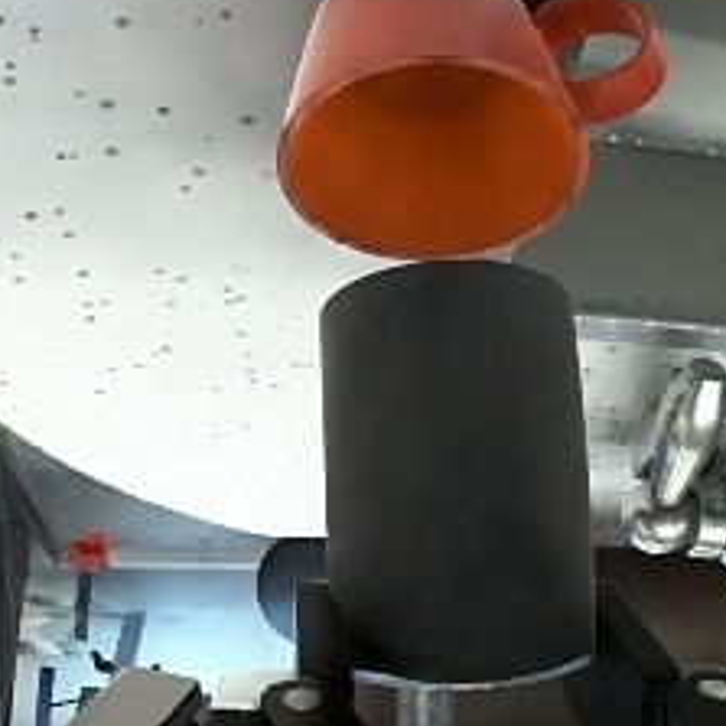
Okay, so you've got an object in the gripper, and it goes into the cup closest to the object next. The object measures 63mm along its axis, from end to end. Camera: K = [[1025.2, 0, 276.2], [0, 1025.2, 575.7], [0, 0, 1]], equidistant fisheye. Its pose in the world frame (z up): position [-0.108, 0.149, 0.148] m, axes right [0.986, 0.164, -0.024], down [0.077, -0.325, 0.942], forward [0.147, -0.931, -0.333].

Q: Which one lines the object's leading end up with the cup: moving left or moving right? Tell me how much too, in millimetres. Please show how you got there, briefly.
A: Leading end at [445, 312], cup at [434, 170]
Gap along the axis ≈ 31.9 mm
Pushed straight in, it lands at [435, 172]
Its miss has a component of 0.6 px right
Scale that way ≈ 5.38 px/mm
Offset = 0.6 / 5.38 = 0.1 mm
Final answer: Left, 0.1 mm
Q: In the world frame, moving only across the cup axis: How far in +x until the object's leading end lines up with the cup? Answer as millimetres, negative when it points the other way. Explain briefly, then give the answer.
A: Move right ≈ -0.1 mm, along [0.94, 0.34, 0.00]
Move away from the camera ≈ -0.7 mm, along [0.34, -0.94, 0.00]
x: -0.1 × 0.94 + -0.7 × 0.34 = -0.3 mm
Final answer: -0.3
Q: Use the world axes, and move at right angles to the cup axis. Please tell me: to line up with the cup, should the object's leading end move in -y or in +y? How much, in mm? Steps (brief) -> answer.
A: Move right ≈ -0.1 mm, along [0.94, 0.34, 0.00]
Move away from the camera ≈ -0.7 mm, along [0.34, -0.94, 0.00]
y: -0.1 × 0.34 + -0.7 × -0.94 = 0.6 mm
Final answer: +y, 0.6 mm
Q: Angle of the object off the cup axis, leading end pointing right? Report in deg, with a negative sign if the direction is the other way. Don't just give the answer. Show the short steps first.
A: Leading end at [445, 312]
50 mm back along its center line: [463, 607]
If it were straight, that would be at [460, 593]
The difference has a component of 3.1 px right
At about 6.48 px/mm, that's 3.1 / 6.48 = 0.5 mm
Its tail end leans asin(0.5 / 50) = 1° that way, so its leading end points left
Final answer: -1
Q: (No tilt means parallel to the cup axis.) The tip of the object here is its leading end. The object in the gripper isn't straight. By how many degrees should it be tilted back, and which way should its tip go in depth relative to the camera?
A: 11°, tip away from the camera
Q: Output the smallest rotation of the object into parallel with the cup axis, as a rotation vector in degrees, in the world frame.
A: [-11, -4, 0]
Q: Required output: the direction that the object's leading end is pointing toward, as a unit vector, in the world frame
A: [-0.08, 0.18, -0.98]
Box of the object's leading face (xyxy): [318, 256, 572, 356]
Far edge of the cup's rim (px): [441, 256]
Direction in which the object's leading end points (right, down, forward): [-0.02, -0.99, 0.15]
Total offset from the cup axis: 0.7 mm
